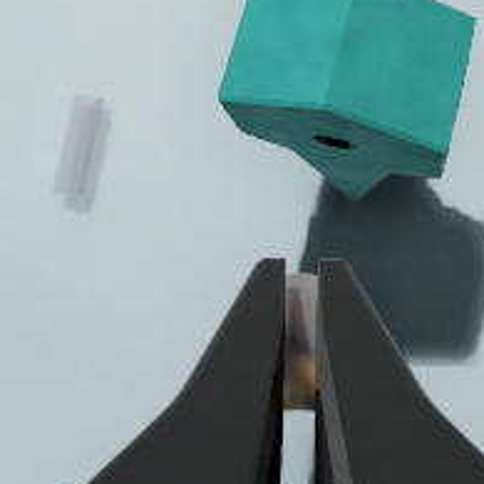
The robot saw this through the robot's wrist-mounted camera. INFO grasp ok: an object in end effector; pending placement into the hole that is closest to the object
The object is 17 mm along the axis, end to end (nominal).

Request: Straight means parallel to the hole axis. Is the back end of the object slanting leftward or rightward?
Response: It slants rightward.

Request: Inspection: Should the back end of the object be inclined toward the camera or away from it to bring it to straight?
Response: The back end should be inclined 9° away from the camera.

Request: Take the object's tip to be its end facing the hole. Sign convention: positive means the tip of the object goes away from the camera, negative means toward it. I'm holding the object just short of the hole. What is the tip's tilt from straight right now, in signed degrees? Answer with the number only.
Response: 9

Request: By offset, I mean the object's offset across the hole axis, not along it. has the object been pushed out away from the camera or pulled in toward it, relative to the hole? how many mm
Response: pushed out away from the camera, 6.8 mm
